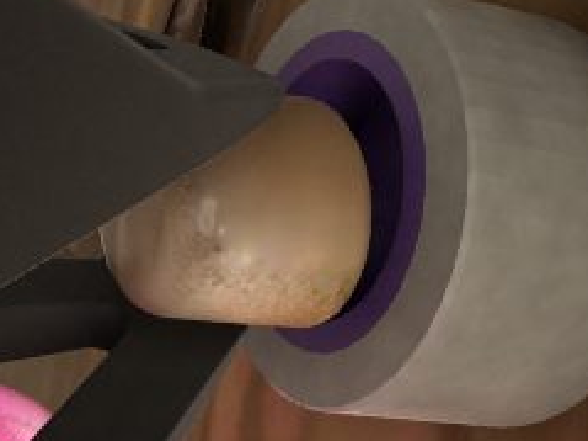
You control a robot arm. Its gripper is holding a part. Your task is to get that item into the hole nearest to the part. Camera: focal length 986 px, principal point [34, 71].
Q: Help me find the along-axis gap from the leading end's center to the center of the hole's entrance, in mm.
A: 2
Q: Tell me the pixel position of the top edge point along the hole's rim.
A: [335, 56]
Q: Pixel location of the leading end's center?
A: [308, 210]
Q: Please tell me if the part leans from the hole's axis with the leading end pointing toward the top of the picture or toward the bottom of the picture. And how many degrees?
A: 4 deg up
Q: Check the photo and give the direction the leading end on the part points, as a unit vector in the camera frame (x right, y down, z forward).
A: [0.95, 0.10, 0.30]
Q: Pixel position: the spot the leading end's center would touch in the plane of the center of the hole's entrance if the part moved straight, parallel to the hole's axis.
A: [326, 213]
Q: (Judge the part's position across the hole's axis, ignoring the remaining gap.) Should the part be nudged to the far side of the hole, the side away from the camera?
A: Yes
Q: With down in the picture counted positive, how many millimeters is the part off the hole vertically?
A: 3 mm
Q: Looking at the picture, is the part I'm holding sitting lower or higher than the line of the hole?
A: lower
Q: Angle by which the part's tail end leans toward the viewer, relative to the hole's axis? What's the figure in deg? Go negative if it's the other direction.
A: 1
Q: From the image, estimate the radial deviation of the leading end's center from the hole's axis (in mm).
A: 4
